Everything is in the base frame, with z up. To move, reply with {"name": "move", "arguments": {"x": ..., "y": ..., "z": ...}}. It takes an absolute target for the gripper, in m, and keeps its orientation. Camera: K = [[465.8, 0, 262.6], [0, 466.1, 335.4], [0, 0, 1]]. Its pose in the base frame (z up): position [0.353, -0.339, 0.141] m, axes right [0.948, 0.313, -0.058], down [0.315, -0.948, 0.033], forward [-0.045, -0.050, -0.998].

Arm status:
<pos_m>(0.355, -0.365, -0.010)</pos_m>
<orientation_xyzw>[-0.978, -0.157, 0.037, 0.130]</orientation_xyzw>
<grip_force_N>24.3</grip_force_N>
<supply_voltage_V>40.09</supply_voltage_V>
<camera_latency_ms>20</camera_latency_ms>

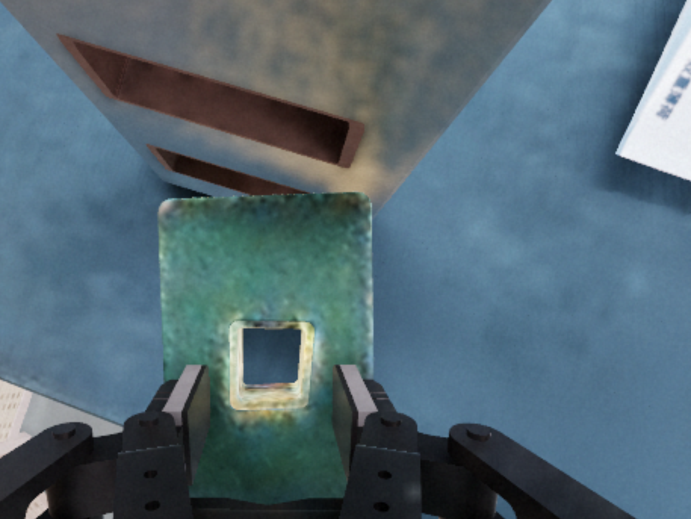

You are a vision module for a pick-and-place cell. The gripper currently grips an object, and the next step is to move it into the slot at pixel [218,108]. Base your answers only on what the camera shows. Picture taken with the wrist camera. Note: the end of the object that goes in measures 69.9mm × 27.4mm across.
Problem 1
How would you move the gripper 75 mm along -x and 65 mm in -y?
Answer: {"name": "move", "arguments": {"x": 0.280, "y": -0.430, "z": -0.010}}

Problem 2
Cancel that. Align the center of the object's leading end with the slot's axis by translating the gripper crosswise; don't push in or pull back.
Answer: {"name": "move", "arguments": {"x": 0.339, "y": -0.365, "z": 0.023}}
